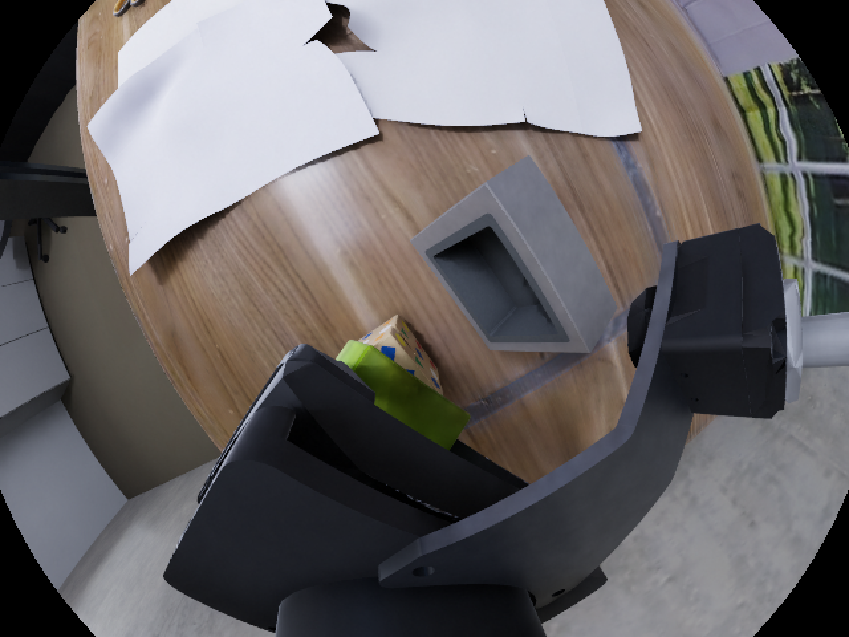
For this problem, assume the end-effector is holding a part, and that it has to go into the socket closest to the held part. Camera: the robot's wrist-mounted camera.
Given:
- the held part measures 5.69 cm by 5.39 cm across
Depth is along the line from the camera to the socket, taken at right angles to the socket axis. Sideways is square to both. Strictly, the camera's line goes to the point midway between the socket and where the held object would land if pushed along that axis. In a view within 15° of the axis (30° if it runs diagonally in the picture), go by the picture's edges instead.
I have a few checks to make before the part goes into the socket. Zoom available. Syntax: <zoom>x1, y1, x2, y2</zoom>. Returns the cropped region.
<zoom>330, 210, 630, 510</zoom>
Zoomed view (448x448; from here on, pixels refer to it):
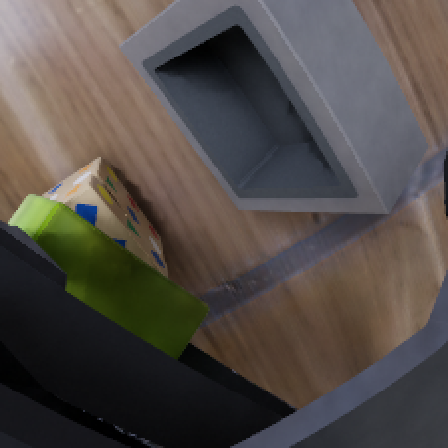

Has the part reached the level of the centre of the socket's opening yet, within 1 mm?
No

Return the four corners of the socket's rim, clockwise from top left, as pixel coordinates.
[152, 70], [238, 22], [342, 186], [238, 189]

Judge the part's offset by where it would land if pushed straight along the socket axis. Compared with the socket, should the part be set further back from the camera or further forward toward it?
Further forward

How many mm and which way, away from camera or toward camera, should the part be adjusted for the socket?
14.9 mm toward the camera.

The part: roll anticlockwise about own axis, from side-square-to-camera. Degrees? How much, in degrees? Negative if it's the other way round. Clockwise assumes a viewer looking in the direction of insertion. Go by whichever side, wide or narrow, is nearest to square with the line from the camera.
-20

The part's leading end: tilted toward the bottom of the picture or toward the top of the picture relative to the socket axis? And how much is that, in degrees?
Up, 12°

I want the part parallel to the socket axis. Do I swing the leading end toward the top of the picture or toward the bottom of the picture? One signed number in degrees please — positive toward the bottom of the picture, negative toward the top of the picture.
12

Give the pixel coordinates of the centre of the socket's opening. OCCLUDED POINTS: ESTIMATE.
[239, 121]

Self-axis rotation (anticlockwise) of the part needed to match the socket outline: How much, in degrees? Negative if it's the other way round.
1

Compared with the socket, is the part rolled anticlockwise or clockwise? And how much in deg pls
Clockwise, 1°

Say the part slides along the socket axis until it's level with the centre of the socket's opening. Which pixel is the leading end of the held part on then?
[224, 137]

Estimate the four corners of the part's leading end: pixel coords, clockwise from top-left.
[29, 191], [60, 200], [213, 308], [145, 274]

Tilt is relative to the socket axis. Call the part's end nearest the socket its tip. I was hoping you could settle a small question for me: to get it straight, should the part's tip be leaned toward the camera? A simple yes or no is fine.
No

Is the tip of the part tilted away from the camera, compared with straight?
No

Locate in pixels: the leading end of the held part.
[111, 245]

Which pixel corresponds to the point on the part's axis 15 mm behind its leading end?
[86, 283]

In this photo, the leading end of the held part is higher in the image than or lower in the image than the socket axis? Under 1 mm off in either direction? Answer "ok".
ok

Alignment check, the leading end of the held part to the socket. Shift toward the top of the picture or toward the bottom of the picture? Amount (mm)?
Up, 0.2 mm

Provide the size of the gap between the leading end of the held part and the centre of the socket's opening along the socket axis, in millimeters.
58.2 mm

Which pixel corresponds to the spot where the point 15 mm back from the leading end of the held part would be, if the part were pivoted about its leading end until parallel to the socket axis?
[78, 276]
